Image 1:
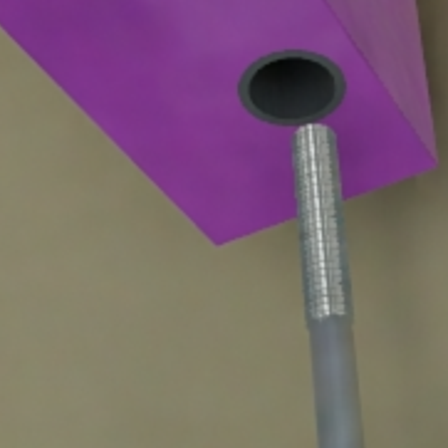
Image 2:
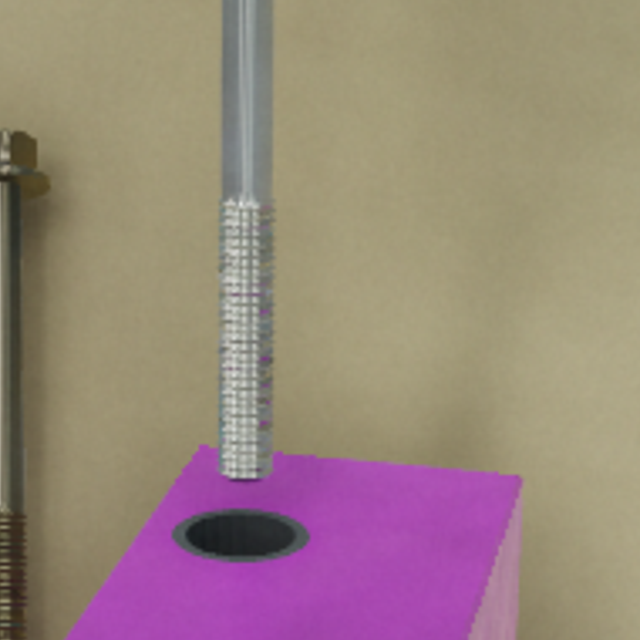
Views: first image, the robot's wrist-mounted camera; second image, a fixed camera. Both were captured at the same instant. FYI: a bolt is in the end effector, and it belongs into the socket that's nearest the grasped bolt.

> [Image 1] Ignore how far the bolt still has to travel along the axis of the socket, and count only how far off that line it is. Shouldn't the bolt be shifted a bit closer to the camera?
Yes
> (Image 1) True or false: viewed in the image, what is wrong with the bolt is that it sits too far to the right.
True
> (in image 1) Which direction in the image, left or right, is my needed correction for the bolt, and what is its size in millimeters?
Left, 2 mm
